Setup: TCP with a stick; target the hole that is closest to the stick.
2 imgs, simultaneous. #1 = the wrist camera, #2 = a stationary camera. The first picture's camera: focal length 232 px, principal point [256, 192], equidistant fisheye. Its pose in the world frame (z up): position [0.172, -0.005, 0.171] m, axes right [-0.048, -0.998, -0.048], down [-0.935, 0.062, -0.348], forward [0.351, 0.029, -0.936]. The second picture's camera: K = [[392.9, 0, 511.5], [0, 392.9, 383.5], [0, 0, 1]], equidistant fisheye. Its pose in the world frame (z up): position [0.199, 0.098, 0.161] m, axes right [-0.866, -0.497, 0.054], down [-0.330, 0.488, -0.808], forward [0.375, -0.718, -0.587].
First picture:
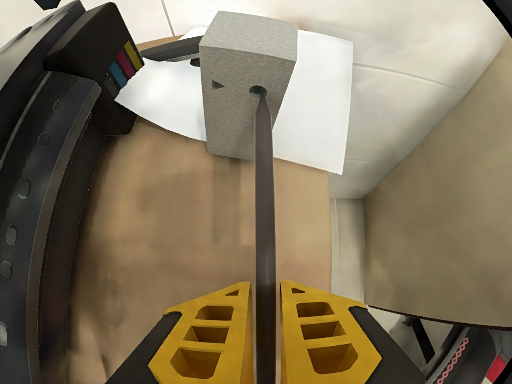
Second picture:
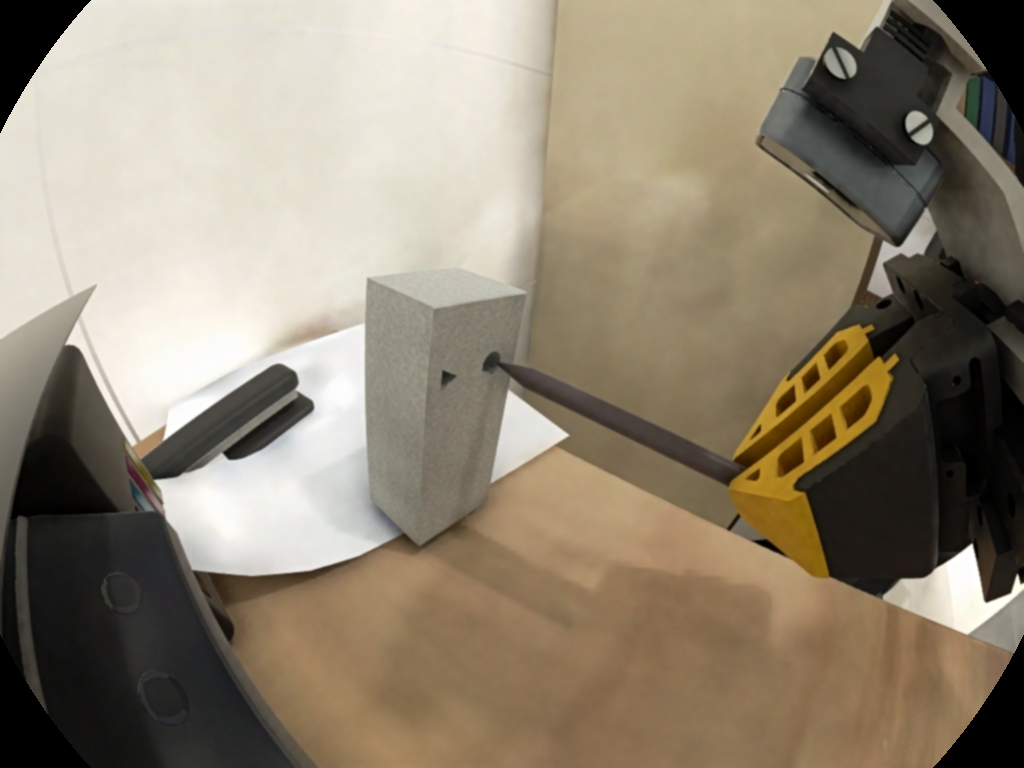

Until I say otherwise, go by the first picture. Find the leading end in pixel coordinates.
[262, 93]
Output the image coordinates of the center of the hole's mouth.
[258, 92]
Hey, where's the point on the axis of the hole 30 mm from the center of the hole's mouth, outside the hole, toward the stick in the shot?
[249, 137]
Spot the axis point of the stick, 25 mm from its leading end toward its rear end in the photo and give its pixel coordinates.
[263, 132]
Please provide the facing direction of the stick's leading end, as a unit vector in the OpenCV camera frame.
[-0.01, -0.96, 0.29]
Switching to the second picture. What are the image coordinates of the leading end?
[496, 362]
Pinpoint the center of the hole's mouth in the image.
[491, 363]
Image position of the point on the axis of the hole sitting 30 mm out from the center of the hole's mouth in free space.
[558, 398]
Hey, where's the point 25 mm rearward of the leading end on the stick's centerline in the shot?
[555, 390]
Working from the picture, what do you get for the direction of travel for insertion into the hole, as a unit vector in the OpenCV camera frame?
[-0.76, -0.41, 0.50]
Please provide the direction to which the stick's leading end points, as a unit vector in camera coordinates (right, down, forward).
[-0.84, -0.41, 0.37]
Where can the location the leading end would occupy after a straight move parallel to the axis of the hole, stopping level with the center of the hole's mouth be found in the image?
[495, 362]
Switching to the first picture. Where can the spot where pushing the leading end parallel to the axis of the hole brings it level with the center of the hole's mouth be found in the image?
[262, 93]
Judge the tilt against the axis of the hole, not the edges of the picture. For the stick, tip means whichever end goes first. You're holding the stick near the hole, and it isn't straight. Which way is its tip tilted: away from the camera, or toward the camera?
toward
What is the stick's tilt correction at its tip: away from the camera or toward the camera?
The tip needs 3° away from the camera.
